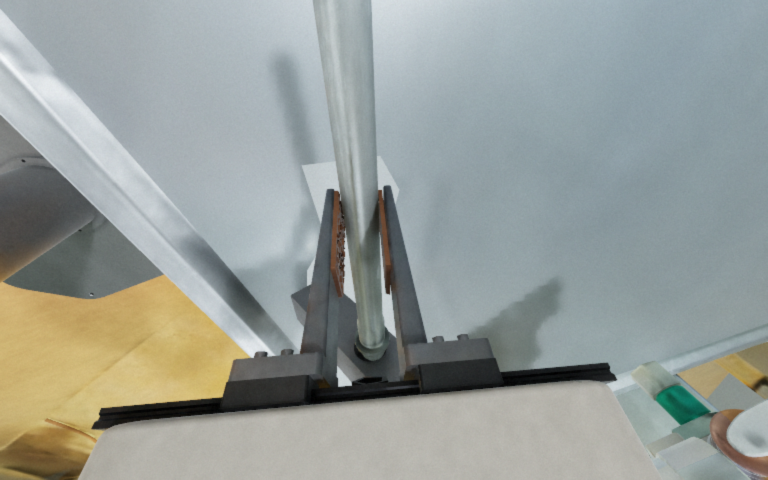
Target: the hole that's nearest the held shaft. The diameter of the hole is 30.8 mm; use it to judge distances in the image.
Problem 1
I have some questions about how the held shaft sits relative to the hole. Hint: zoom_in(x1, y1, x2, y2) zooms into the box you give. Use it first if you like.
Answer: zoom_in(310, 230, 490, 410)
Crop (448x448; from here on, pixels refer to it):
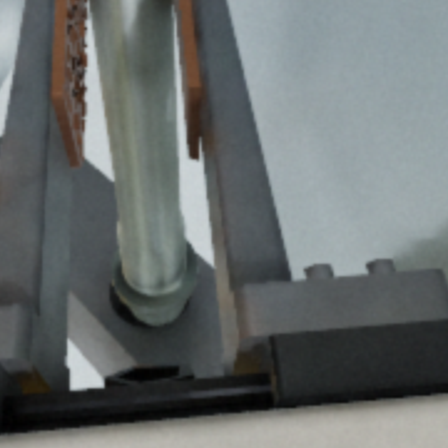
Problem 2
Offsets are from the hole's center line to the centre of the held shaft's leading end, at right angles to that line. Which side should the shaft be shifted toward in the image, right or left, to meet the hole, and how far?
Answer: Left, 2 mm
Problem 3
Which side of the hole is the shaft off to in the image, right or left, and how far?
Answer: Right, 2 mm
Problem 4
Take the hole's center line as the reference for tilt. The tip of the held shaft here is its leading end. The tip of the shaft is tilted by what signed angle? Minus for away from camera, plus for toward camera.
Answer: -8°
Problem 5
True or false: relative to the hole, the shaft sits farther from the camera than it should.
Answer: False
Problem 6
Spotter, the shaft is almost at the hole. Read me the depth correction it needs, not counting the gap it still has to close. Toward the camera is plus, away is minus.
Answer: -5 mm
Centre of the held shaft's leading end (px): x=157, y=297
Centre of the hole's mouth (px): x=150, y=289
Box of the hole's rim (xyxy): [109, 255, 191, 327]
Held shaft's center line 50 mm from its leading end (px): x=150, y=221
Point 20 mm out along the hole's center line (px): x=147, y=254
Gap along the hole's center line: 2 mm
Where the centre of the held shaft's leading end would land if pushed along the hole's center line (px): x=157, y=300
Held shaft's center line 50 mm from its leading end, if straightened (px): x=150, y=203
